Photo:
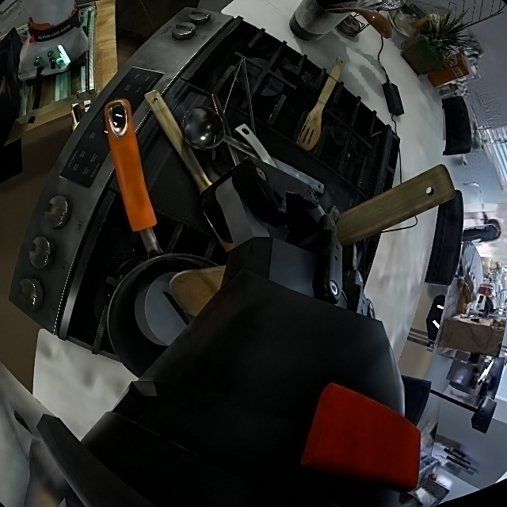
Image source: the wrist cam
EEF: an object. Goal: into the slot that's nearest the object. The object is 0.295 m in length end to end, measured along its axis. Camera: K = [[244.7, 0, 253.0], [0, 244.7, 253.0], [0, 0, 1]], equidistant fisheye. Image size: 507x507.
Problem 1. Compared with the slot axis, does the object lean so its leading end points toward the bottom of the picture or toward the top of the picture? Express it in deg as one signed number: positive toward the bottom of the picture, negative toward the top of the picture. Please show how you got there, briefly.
Leading end at x=178, y=302
50 mm back along its center line: x=203, y=292
If it were straight, that would be at x=205, y=298
The difference has a component of 6.5 px toward the top of the picture
At about 0.93 px/mm, that's 6.5 / 0.93 = 7.0 mm
Its back end leans asin(7.0 / 50) = 8° that way, so its leading end points toward the bottom of the picture
Final answer: 8
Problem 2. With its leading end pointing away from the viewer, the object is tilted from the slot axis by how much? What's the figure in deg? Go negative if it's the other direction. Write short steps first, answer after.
Leading end at x=178, y=302
50 mm back along its center line: x=203, y=292
If it were straight, that would be at x=205, y=298
The difference has a component of 0.4 px toward the viewer
At about 0.7 px/mm, that's 0.4 / 0.7 = 0.6 mm
Its back end leans asin(0.6 / 50) = 1° that way, so its leading end points away from the viewer
Final answer: 1
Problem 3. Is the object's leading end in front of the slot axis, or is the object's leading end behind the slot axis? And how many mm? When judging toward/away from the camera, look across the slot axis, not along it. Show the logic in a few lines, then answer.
Leading end at x=178, y=302, slot at x=178, y=309
Gap along the axis ≈ 5.3 mm
Pushed straight in, it lands at x=176, y=302
Its miss has a component of 1.4 px toward the viewer
Scale that way ≈ 0.65 px/mm
Offset = 1.4 / 0.65 = 2.2 mm
Final answer: 2.2 mm in front
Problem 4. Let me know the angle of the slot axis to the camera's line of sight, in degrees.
35
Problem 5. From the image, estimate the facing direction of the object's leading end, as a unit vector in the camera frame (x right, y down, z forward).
[-0.75, 0.36, 0.55]
